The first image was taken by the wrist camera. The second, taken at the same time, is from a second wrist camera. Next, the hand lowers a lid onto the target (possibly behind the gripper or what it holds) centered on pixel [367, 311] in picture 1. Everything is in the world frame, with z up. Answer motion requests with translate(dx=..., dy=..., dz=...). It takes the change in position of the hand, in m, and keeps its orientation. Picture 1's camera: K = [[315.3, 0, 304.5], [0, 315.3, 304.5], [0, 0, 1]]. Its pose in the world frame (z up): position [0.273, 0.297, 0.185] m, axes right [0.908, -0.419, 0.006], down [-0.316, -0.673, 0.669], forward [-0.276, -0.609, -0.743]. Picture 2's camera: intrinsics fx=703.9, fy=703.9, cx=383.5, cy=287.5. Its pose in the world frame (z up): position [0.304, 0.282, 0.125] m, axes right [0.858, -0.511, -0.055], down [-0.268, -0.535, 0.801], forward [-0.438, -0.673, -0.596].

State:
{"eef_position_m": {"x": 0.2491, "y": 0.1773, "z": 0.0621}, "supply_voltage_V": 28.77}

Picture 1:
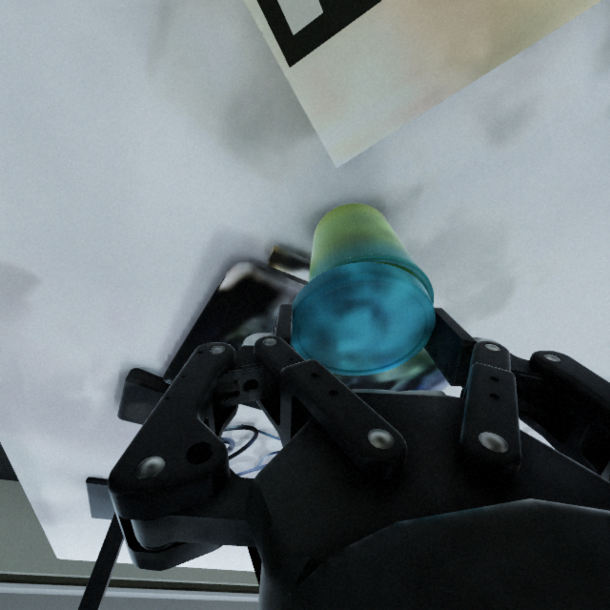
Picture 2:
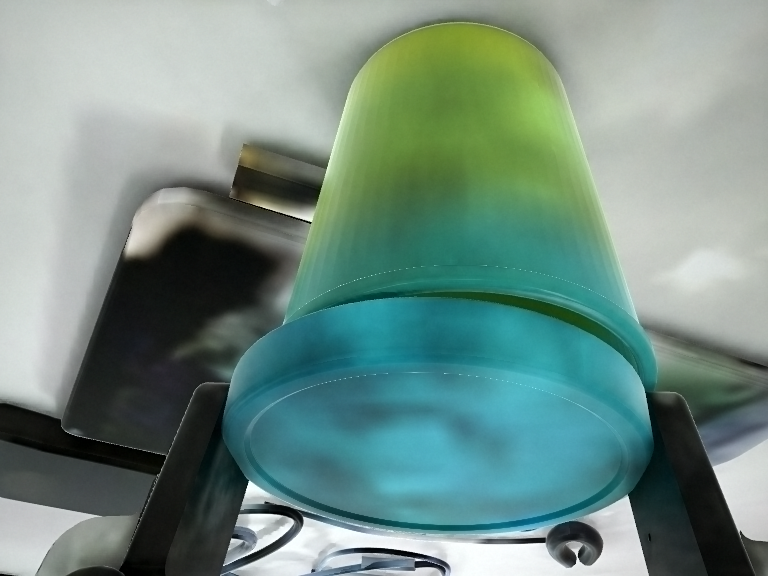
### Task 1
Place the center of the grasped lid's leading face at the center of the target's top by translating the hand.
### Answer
translate(dx=0.0057, dy=0.0021, dz=-0.0014)
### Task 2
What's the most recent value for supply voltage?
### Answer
28.77 V
